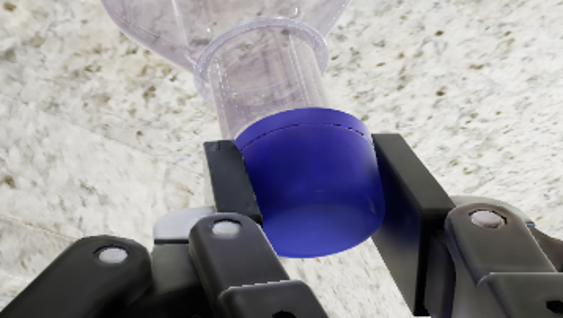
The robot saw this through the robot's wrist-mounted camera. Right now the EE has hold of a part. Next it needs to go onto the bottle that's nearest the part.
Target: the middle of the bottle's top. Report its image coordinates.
(280, 139)
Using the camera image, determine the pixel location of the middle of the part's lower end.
(299, 149)
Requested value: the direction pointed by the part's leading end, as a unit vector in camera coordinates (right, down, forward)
[-0.02, -0.80, 0.60]
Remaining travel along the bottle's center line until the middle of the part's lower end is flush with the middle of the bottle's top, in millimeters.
4.7 mm
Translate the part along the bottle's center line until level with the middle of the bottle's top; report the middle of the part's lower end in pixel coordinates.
(294, 131)
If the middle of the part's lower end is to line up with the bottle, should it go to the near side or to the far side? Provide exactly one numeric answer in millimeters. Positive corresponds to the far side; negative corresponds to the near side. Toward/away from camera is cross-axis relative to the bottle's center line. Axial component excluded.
1.6
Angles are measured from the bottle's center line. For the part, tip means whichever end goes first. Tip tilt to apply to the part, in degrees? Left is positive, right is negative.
+5°
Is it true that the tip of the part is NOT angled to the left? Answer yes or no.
yes
